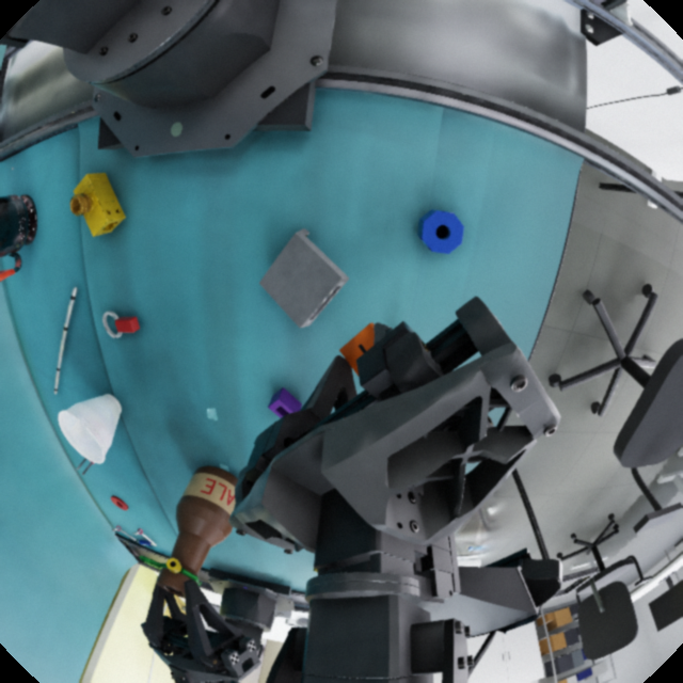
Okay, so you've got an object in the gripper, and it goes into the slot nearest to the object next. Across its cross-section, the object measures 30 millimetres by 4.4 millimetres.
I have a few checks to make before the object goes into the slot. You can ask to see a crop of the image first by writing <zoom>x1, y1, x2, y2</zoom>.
<zoom>300, 260, 410, 370</zoom>
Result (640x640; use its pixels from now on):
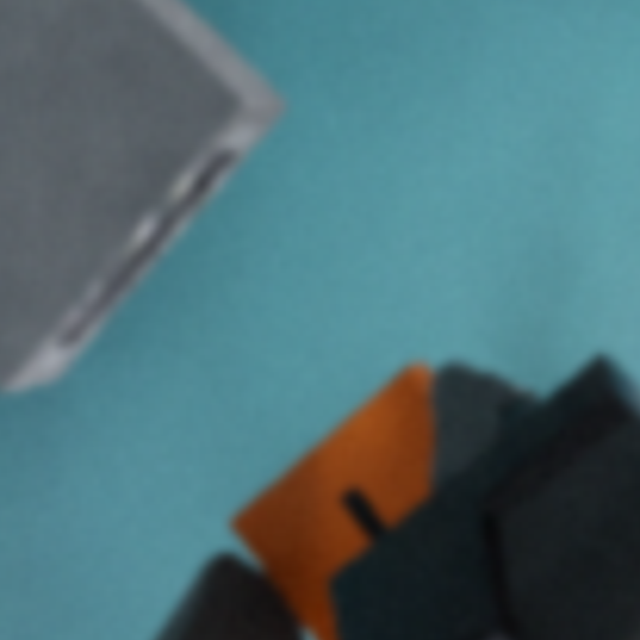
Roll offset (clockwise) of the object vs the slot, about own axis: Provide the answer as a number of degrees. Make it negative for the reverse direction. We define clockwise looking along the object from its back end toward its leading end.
-6
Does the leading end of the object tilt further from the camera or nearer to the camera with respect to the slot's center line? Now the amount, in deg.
0°
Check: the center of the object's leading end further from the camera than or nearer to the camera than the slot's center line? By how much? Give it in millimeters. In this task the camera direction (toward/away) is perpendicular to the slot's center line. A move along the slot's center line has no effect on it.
Unclear from this view: probably between 5 mm nearer and 7 mm further. A closer look or another angle would help.
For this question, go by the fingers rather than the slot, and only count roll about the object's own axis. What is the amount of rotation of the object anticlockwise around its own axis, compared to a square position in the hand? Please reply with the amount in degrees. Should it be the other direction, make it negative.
6
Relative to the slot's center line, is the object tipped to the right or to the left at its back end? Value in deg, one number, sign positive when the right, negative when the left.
-7
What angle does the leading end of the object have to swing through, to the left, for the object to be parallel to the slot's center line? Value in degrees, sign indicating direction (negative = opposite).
7
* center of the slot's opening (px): [145, 250]
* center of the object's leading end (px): [322, 443]
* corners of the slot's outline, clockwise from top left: [220, 150], [240, 150], [76, 344], [53, 349]
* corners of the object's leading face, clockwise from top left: [226, 522], [407, 365], [423, 359], [244, 514]
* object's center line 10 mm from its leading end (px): [376, 514]
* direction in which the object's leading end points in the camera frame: [-0.59, -0.79, 0.14]
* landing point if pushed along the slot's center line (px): [141, 254]
